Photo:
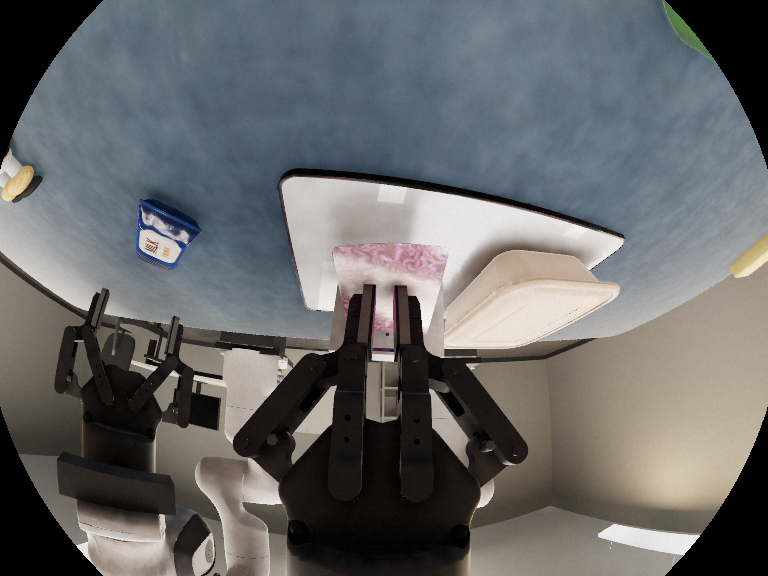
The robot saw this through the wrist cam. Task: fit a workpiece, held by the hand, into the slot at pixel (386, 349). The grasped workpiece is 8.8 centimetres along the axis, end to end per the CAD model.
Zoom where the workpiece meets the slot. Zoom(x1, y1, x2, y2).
zoom(310, 230, 460, 380)
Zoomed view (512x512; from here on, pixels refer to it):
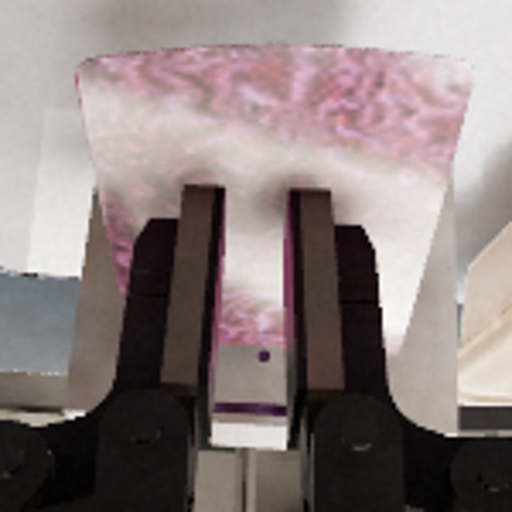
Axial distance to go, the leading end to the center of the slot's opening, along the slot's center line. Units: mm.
Hard to tell when looking along the axis: about 4 to 27 mm. A look from the side would help.
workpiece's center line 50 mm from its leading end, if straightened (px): [267, 260]
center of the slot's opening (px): [260, 409]
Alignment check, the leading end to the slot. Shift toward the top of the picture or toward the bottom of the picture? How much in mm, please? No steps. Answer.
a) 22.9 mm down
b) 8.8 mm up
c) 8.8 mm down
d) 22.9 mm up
c
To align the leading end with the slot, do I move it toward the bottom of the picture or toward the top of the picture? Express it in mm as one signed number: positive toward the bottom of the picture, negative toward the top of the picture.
8.8
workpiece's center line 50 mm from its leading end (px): [270, 209]
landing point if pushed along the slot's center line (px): [264, 372]
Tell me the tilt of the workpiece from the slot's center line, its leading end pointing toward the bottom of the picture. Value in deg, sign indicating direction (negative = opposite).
11
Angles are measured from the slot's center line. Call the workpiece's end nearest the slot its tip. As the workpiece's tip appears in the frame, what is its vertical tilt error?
Tip tilted down
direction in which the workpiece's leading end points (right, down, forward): [-0.01, 0.60, 0.80]
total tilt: 11°
